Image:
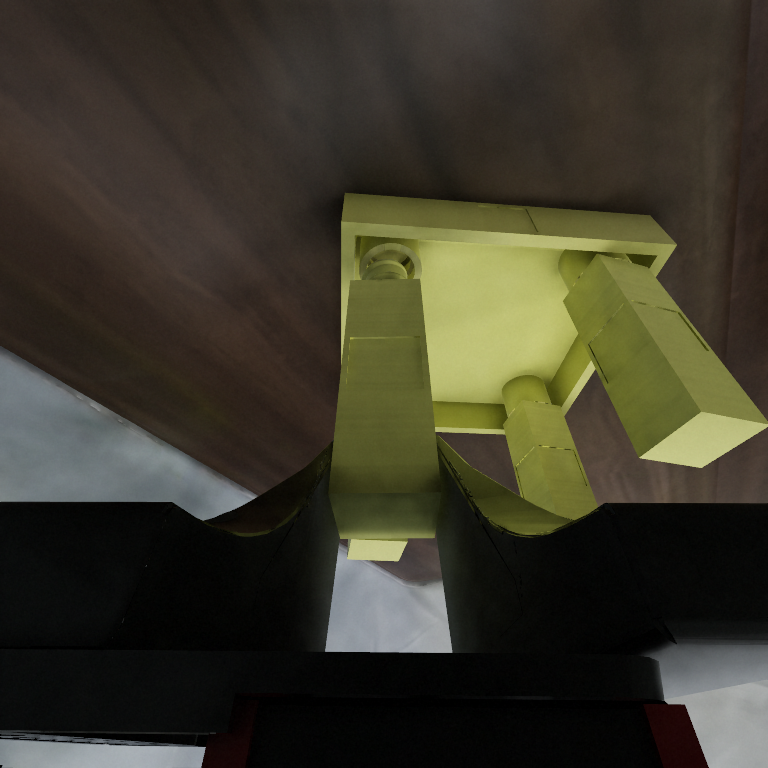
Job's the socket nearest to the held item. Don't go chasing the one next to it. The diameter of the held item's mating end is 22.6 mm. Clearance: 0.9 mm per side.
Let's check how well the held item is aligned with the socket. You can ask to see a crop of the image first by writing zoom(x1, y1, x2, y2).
zoom(290, 210, 510, 430)
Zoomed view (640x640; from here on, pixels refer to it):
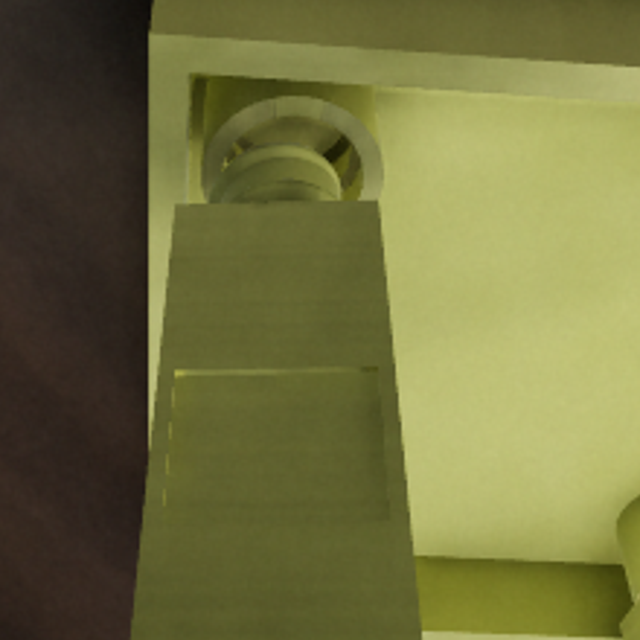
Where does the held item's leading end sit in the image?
[280, 192]
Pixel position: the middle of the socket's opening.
[292, 180]
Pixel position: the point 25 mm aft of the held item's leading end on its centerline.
[280, 282]
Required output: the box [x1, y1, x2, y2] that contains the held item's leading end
[219, 138, 341, 243]
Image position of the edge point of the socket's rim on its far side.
[294, 239]
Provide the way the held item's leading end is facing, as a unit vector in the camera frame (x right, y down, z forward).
[0.00, -0.74, 0.68]
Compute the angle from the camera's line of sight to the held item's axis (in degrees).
33
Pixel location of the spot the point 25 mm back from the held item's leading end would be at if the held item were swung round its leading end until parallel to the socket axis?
[282, 284]
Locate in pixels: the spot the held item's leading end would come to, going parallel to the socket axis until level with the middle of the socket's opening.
[279, 166]
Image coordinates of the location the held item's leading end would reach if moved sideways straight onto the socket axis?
[293, 206]
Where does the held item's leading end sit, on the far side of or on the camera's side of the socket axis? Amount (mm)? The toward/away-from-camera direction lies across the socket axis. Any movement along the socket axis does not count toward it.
2.8 mm to the camera's side
